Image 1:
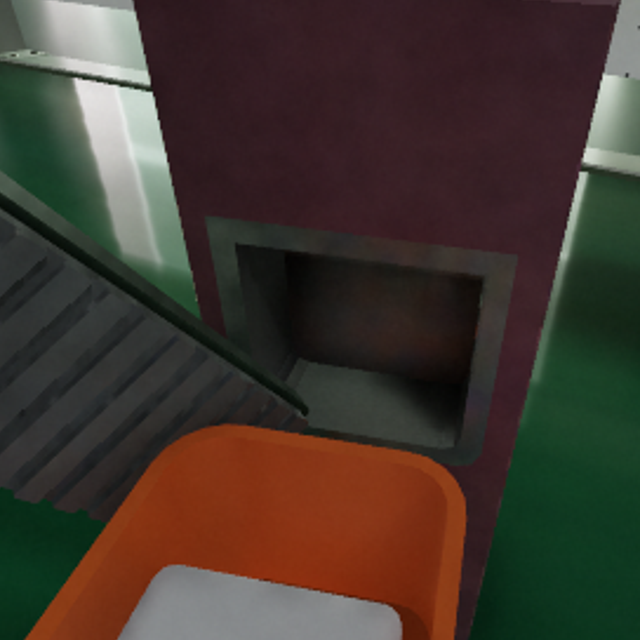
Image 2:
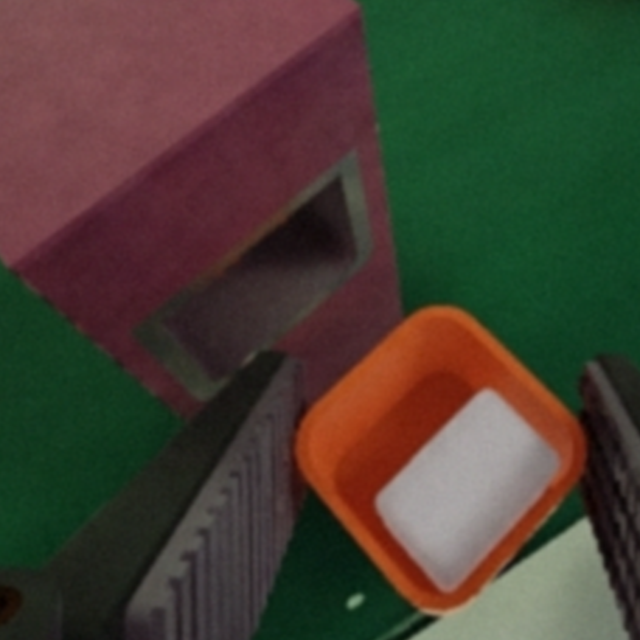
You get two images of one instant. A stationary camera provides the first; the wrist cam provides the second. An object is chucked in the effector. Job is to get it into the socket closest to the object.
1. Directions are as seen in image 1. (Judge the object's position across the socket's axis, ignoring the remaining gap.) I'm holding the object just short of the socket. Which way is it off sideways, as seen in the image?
Right.
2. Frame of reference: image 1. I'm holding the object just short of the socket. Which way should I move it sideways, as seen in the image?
Left.
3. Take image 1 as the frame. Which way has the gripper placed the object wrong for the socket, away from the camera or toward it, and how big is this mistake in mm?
Away from the camera, 10.0 mm.
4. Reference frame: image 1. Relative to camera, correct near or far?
Near
